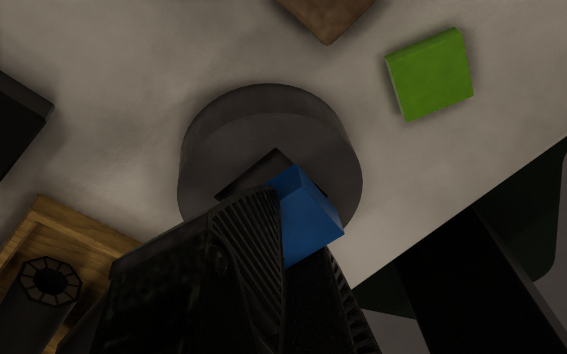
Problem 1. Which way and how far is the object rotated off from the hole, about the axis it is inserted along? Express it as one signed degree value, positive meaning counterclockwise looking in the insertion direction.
-6°

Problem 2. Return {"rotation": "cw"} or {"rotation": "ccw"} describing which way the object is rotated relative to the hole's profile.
{"rotation": "cw"}

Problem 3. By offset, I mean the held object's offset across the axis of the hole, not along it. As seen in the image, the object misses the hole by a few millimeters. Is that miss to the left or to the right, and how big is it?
To the right, 3.9 mm

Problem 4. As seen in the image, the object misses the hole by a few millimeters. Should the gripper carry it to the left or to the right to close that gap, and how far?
To the left, 3.9 mm

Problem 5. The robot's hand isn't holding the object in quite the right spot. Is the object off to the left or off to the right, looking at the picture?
It's off to the right.
